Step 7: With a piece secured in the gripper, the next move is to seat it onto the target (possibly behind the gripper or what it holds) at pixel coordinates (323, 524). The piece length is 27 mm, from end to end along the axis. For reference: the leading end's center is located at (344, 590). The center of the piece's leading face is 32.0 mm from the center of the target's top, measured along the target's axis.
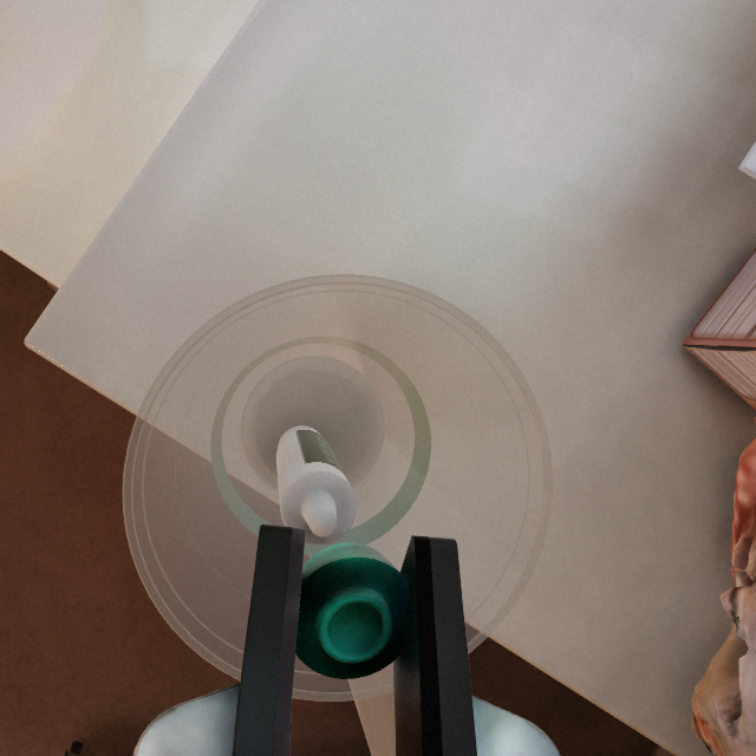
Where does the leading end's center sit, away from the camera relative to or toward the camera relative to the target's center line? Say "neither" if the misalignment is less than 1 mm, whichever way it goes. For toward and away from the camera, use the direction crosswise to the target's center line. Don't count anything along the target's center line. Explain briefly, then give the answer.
Leading end at (344, 590), target at (323, 524)
Gap along the axis ≈ 32.0 mm
Pushed straight on, it lands at (329, 542)
Its miss has a component of 18.0 px away from the camera
Scale that way ≈ 4.55 px/mm
Offset = 18.0 / 4.55 = 4.0 mm
Answer: away

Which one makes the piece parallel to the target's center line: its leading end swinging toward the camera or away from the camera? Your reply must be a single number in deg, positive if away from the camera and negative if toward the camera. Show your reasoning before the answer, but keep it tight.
If it were straight, the piece would be seen about 19° from end-on
It's seen about 12° from end-on
Its rear end leans 19 - 12 = 7° toward the camera, so its leading end points away from the camera
Answer: -7

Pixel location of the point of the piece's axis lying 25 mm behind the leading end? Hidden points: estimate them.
(355, 626)

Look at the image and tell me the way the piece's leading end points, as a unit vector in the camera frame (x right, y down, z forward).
[-0.11, 0.06, 0.99]

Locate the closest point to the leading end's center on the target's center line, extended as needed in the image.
(337, 569)

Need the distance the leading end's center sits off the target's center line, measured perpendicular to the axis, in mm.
4.0 mm
